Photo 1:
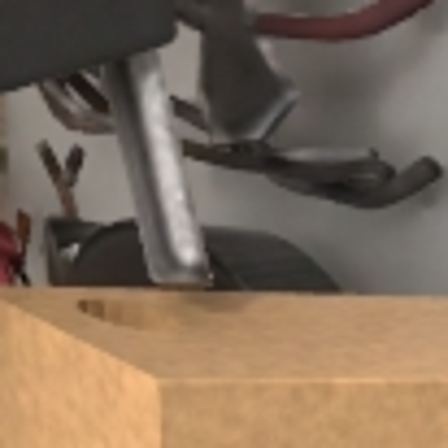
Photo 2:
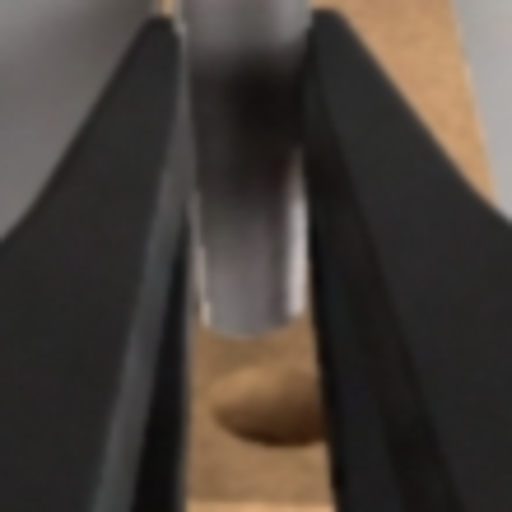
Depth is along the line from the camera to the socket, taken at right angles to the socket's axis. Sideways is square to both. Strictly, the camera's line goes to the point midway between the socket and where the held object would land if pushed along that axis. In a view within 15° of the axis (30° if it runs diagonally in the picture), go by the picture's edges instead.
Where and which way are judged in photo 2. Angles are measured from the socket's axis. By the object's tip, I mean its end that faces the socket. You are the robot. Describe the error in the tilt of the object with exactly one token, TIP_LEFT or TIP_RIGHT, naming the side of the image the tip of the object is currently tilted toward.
TIP_RIGHT
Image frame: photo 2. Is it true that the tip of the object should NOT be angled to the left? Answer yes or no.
no
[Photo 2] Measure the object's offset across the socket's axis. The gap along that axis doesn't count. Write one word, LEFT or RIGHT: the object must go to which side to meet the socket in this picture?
RIGHT
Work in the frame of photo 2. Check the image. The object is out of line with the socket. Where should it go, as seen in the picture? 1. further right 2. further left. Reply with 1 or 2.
1
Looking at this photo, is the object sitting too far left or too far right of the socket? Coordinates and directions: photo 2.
It's sitting too far left.
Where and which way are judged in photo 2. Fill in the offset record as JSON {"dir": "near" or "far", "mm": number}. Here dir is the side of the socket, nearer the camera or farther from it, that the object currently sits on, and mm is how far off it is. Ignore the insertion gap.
{"dir": "far", "mm": 7.4}
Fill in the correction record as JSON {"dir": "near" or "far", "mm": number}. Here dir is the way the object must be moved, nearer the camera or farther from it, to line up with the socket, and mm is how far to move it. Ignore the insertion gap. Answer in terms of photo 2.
{"dir": "near", "mm": 7.4}
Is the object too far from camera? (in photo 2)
Yes
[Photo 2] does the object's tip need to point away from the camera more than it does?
no
